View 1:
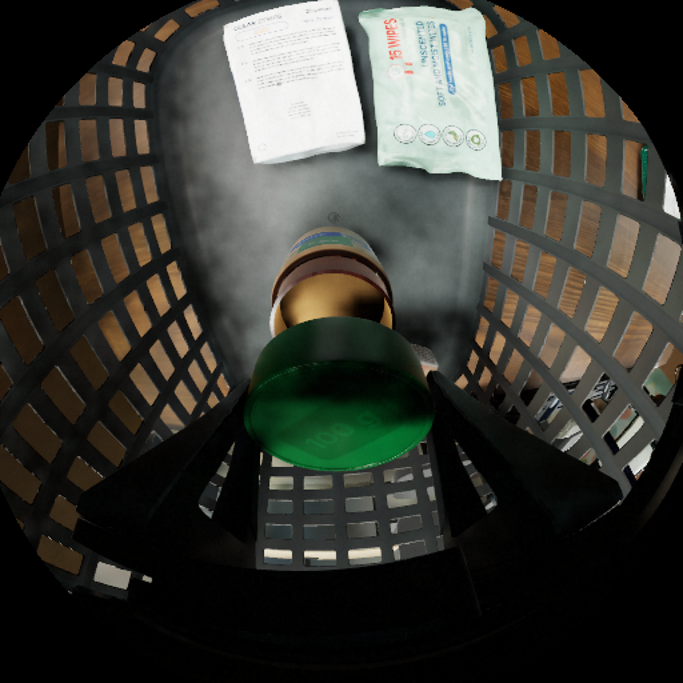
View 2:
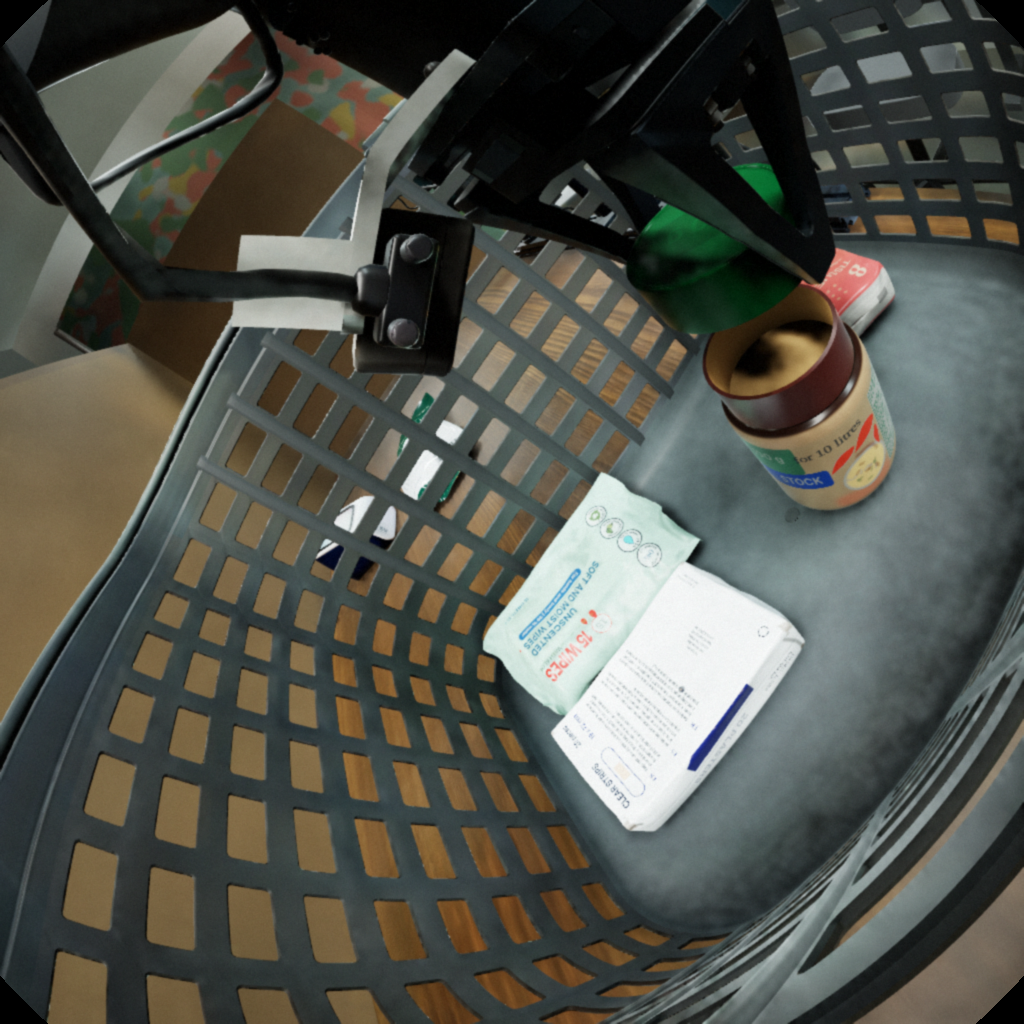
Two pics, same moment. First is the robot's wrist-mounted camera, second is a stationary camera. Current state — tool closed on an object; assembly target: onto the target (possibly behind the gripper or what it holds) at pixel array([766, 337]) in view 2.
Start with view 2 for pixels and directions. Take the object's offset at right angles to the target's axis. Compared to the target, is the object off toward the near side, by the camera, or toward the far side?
Toward the far side, 5.8 mm.

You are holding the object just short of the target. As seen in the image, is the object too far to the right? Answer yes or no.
Yes

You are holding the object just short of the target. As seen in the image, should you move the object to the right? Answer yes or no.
No

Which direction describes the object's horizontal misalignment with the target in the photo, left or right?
Right
